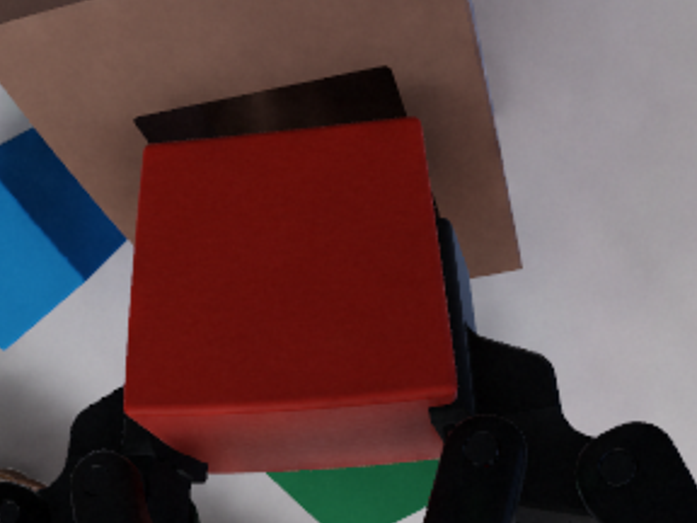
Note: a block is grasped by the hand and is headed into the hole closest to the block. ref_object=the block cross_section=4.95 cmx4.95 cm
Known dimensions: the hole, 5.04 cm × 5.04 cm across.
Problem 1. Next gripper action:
Tilt the block's back end 3° left and 5° to the near side, pivoting on its leading end. Roll it 9° counterclockwise, as seen from its back end. Move the block 0.05 cm left. Then push it straight in.
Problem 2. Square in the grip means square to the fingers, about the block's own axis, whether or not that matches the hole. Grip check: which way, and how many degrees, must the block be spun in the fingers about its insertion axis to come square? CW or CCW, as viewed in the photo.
CCW 11°
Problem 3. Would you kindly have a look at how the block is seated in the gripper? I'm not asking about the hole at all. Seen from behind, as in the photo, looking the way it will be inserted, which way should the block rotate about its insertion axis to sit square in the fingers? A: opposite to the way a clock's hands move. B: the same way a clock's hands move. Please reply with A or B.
A
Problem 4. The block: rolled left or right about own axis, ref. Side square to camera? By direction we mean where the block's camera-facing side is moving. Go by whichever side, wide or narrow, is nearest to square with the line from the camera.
left
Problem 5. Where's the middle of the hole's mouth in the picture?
(297, 174)
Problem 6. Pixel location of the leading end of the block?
(299, 198)
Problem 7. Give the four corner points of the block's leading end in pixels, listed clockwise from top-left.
(141, 140), (420, 111), (426, 241), (208, 261)
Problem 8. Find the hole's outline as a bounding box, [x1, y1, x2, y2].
[130, 64, 441, 254]
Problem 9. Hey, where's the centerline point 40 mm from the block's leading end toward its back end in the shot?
(307, 393)
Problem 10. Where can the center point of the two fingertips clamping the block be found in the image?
(305, 257)
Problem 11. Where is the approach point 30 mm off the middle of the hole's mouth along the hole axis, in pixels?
(294, 304)
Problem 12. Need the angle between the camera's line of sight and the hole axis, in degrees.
53°
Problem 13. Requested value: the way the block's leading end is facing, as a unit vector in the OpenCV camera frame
[-0.07, -0.76, 0.65]
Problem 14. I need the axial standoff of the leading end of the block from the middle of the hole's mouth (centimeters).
0.61 cm
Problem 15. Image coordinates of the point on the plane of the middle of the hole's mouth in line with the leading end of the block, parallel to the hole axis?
(299, 174)
